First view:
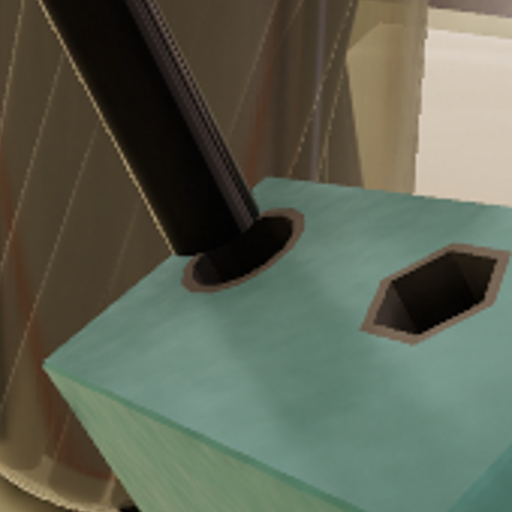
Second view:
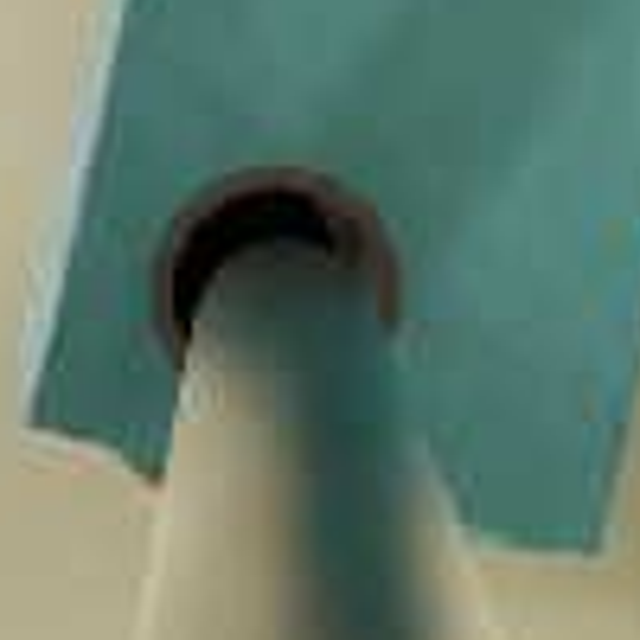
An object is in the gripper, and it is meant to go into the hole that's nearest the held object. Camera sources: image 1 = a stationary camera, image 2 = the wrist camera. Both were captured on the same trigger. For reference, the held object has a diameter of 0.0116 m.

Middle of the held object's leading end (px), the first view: (215, 230)
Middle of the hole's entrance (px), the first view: (242, 249)
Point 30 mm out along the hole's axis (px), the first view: (116, 33)
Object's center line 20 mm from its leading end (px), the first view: (139, 82)
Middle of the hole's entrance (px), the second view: (275, 291)
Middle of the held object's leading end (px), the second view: (285, 328)
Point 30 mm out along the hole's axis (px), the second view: (318, 322)
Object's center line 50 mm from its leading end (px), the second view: (293, 409)
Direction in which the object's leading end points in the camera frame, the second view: [0.02, -0.03, 1.00]
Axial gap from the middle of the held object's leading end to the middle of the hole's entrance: 0.0032 m
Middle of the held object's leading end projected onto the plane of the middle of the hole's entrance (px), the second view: (281, 324)
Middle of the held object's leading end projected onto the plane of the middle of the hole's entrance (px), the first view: (228, 251)
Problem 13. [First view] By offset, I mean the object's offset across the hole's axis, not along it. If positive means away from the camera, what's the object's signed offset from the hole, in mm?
+1.5 mm
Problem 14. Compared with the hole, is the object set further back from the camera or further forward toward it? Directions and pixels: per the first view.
Further back
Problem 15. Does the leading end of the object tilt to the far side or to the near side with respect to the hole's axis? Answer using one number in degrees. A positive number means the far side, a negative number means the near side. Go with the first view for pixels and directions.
-3
